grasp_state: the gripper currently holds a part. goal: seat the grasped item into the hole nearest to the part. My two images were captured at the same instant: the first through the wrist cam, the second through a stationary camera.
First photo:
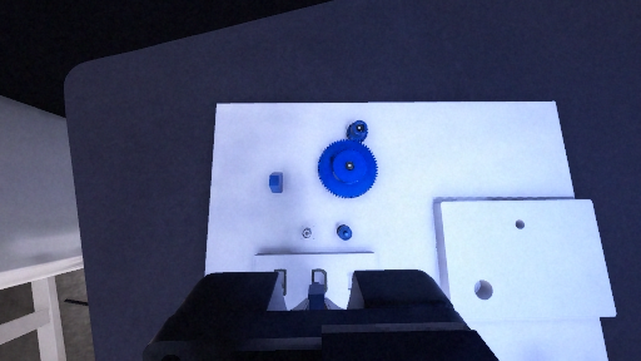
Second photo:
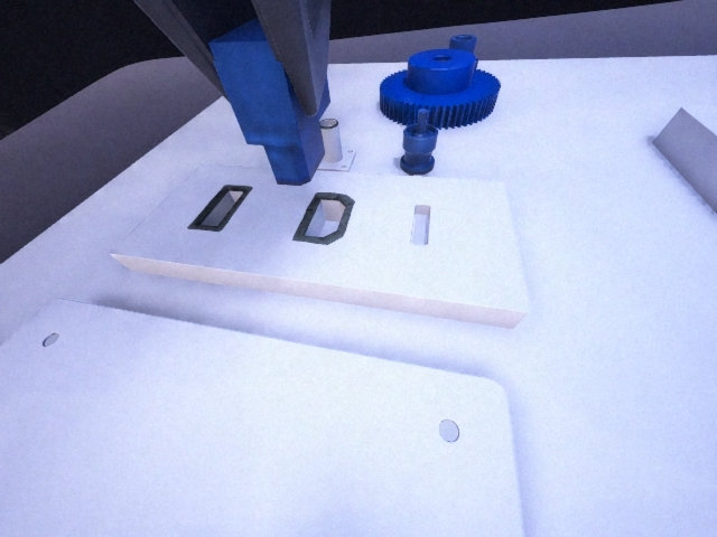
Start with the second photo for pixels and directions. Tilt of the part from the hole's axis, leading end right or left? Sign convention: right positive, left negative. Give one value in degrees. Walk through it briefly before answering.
Leading end at (303, 165)
20 mm back along its center line: (279, 71)
If it were straight, that would be at (279, 71)
The difference has a component of 0.5 px right
At about 5.18 px/mm, that's 0.5 / 5.18 = 0.1 mm
Its tail end leans asin(0.1 / 20) = 0° that way
=> 0
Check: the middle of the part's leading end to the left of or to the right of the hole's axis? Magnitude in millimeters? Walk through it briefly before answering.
Leading end at (303, 165), hole at (326, 216)
Gap along the axis ≈ 17.9 mm
Pushed straight in, it lands at (317, 218)
Its miss has a component of 9.6 px left
Scale that way ≈ 3.23 px/mm
Offset = 9.6 / 3.23 = 3.0 mm
=> 3.0 mm left
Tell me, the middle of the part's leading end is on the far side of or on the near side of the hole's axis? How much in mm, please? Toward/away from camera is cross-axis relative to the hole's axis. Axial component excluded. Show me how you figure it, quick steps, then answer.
The second photo: leading end at (303, 165), hole at (326, 216)
The first photo: leading end at (316, 292), hole at (319, 281)
Let g be the gap along the axis, d the offset away from the second photo's camera, and s the offset to the right in the second photo
s ≈ -3.0 mm
In the second photo it looks 13.5 mm out along the axis: 0.77 g + 0.64 d + 0.01 s = 13.5
In the first photo it looks 7.7 mm out along the axis: 0.35 g - 0.84 d - 0.41 s = 7.7
Solving: g = 17.8 mm, d = -0.3 mm
=> 0.3 mm to the near side
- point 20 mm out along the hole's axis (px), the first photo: (319, 291)
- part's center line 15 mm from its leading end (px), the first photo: (316, 301)
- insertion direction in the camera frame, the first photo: [-0.01, 0.14, 0.99]
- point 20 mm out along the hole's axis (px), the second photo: (313, 155)
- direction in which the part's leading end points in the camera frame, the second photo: [0.06, 0.60, 0.80]
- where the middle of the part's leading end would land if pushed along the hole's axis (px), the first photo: (316, 283)
